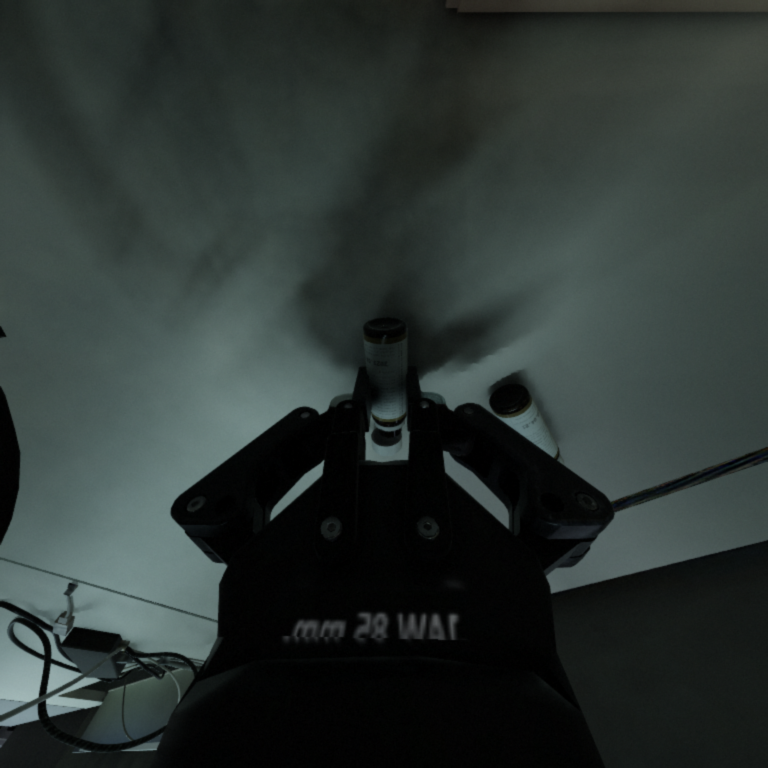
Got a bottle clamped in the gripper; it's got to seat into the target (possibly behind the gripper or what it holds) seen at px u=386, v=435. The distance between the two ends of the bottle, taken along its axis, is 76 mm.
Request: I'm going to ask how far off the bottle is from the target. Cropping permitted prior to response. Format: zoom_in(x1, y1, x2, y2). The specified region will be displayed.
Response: zoom_in(330, 360, 440, 470)
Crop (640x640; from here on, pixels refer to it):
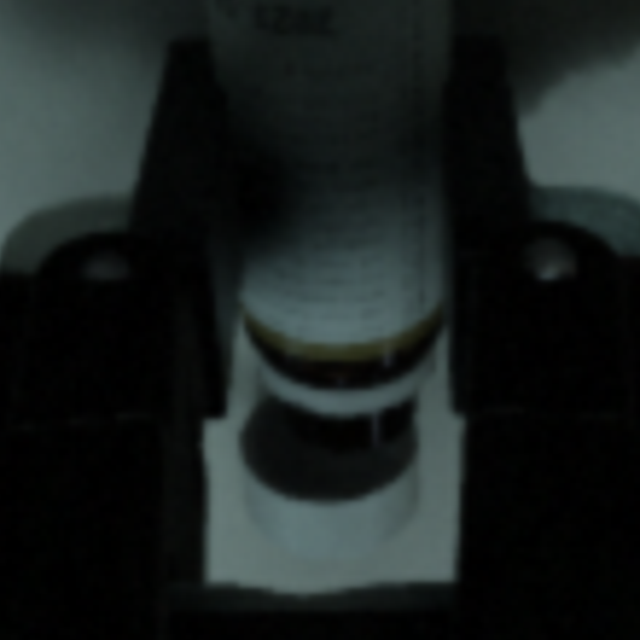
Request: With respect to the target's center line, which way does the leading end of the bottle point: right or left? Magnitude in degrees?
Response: 0.2° right
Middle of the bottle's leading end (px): (349, 404)
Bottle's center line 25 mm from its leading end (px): (340, 238)
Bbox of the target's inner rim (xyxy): [254, 387, 402, 491]
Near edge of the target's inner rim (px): (331, 492)
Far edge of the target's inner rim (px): (326, 386)
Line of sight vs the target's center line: 46.1°
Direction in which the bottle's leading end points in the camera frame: [0.05, 0.83, 0.55]
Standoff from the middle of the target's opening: 3.4 mm
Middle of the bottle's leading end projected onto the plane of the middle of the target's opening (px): (350, 425)
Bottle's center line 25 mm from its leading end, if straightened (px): (341, 235)
